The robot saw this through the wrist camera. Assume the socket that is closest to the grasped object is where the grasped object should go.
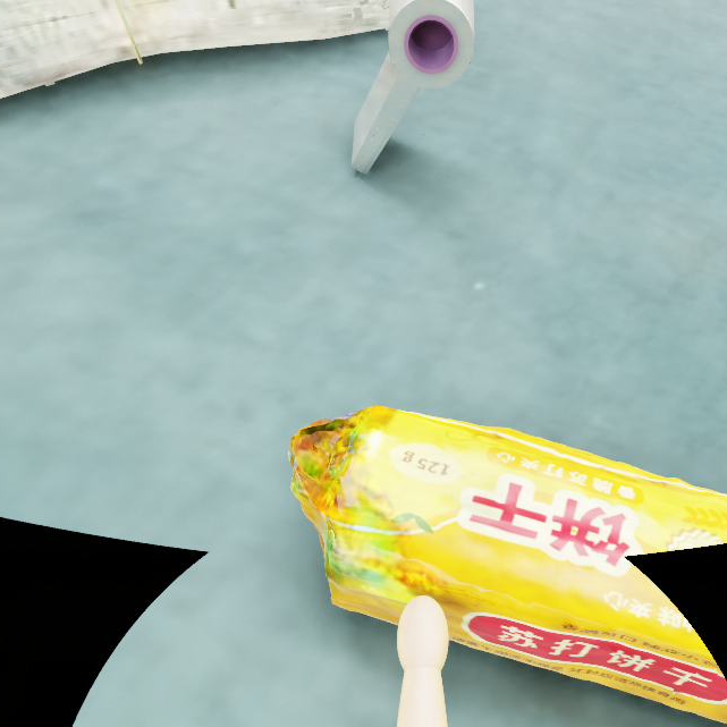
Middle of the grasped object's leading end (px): (423, 596)
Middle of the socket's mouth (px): (431, 45)
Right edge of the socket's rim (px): (454, 46)
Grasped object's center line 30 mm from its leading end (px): (422, 712)
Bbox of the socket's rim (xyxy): [408, 20, 454, 69]
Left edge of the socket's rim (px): (408, 44)
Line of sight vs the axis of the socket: 30°
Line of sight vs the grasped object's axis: 72°
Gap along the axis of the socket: 228.4 mm
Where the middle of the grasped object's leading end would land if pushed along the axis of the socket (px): (430, 51)

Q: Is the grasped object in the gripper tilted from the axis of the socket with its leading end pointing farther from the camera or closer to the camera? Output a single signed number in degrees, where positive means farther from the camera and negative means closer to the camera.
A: +2

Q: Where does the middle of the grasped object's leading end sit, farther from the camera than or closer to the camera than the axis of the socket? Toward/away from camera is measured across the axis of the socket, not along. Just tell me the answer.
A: Farther

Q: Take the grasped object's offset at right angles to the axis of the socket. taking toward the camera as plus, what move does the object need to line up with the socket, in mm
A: +2.4 mm

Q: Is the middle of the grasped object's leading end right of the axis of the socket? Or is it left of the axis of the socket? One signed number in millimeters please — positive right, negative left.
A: -0.3
